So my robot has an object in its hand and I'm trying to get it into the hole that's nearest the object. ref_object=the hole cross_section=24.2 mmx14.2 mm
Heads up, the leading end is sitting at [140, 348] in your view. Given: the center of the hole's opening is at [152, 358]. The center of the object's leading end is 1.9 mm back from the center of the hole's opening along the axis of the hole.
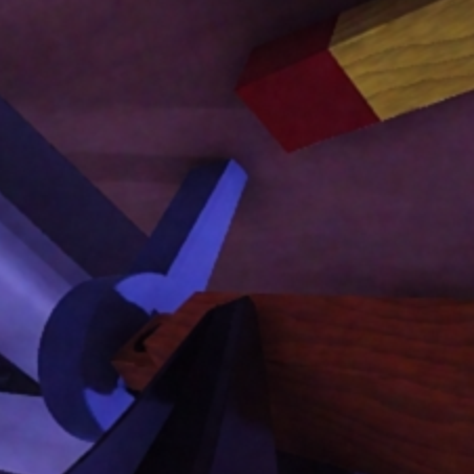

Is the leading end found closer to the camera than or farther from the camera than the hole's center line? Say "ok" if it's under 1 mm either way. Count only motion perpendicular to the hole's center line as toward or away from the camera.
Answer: Closer
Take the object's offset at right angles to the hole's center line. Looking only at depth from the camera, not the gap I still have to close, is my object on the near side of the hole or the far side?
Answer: It's on the near side.
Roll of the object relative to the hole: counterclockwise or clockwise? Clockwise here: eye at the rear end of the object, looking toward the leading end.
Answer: Clockwise
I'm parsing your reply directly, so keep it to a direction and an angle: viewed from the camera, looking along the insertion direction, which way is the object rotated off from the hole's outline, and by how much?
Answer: clockwise 18°
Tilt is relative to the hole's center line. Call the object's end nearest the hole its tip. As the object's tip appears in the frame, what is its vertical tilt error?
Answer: Tip tilted up
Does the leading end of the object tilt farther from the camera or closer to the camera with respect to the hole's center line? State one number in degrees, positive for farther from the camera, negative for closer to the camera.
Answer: 7
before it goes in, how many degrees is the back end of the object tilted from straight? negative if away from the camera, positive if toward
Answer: +7°
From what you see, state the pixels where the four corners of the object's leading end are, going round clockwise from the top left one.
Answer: [107, 359], [155, 313], [171, 338], [124, 385]
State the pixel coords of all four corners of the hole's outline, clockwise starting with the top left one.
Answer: [153, 308], [184, 334], [150, 410], [116, 384]
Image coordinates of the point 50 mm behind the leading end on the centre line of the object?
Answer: [257, 367]
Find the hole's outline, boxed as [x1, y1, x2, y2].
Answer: [116, 308, 184, 410]
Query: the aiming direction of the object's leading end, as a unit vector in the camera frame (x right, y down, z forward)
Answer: [-0.59, 0.15, 0.79]
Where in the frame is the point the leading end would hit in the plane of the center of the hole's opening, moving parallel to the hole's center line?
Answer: [136, 348]
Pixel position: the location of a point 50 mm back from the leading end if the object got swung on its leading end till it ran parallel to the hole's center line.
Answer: [277, 349]
